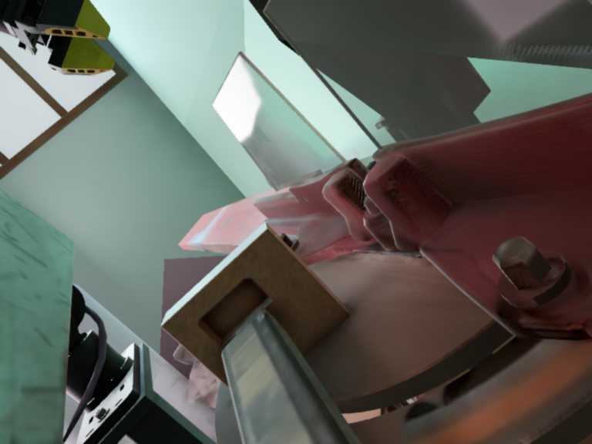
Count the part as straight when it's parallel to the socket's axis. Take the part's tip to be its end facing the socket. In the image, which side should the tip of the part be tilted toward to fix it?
Right

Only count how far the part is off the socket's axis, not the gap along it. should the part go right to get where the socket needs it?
no

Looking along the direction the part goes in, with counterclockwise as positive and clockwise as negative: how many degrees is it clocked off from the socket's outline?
2°

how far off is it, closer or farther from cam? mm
farther, 14.7 mm

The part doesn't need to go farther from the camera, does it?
No, it doesn't.

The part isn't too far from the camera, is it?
Yes, it is.

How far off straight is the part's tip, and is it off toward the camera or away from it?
6°, away from the camera

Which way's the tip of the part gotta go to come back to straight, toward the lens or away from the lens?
Toward

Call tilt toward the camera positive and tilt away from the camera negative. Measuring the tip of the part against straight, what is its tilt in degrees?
-6°
